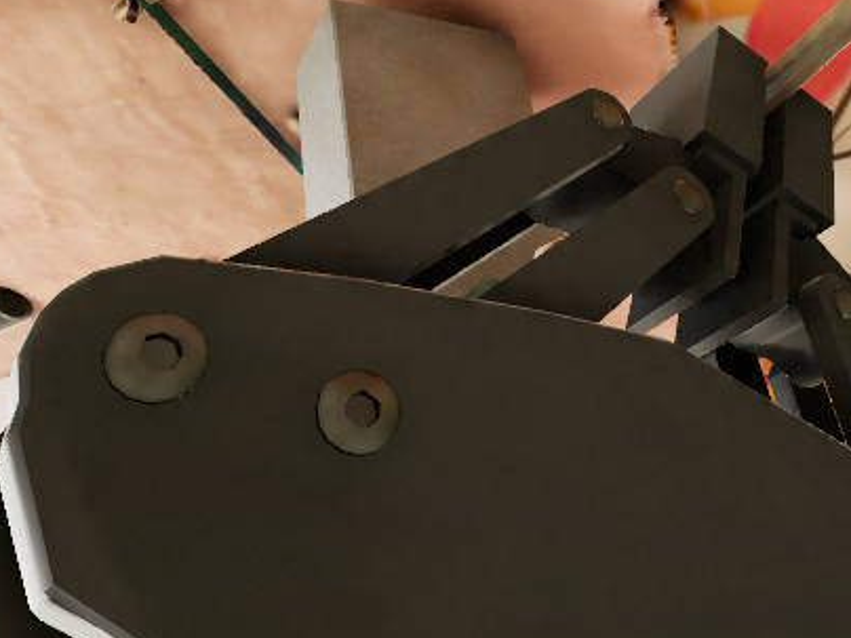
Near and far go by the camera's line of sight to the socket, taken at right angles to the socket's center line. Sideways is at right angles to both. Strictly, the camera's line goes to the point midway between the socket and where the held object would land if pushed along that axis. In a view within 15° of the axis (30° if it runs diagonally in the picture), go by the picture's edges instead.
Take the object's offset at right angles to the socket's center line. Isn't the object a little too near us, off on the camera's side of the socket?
Yes

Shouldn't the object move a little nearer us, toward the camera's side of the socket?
No

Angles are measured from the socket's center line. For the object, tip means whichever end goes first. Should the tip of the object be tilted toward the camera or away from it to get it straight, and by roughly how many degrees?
Away from the camera, 7°

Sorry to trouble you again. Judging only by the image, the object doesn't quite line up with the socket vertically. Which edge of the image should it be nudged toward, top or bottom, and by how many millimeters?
Top, 3.1 mm

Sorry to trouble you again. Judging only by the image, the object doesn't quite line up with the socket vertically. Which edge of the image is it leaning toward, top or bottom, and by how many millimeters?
Bottom, 3.1 mm

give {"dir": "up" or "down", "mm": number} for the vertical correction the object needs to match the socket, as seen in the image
{"dir": "up", "mm": 3.1}
